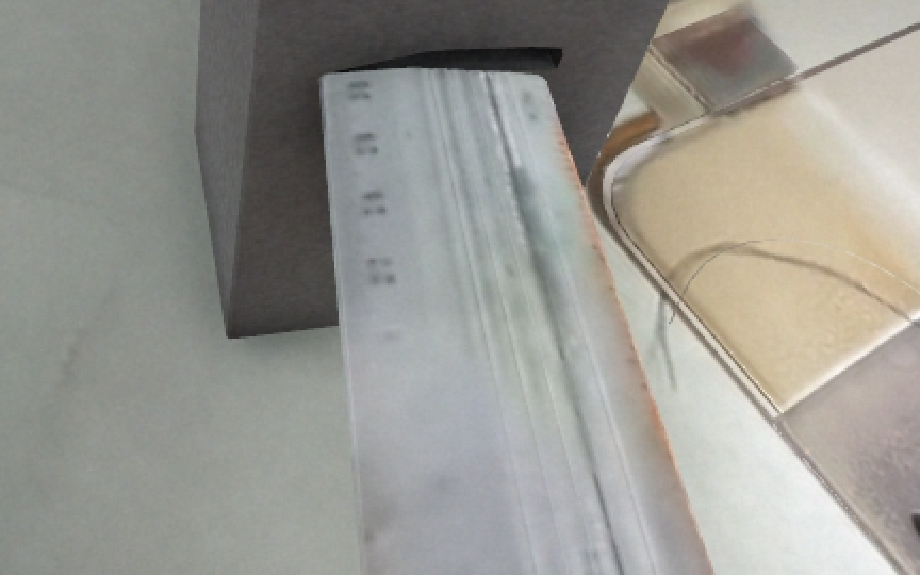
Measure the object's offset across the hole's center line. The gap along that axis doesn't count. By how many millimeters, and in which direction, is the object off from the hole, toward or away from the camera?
3 mm toward the camera
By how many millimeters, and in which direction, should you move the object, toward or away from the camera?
3 mm away from the camera
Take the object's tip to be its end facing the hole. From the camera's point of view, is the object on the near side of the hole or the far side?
The near side.
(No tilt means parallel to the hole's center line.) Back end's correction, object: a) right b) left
a
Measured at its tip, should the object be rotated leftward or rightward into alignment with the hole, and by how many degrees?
Leftward, 4°
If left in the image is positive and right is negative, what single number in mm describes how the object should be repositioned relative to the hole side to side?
-3 mm
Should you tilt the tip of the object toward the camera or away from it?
toward
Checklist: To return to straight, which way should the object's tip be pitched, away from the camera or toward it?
The tip should be pitched 12° toward the camera.
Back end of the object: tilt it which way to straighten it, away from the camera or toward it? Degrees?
Away from the camera, 12°
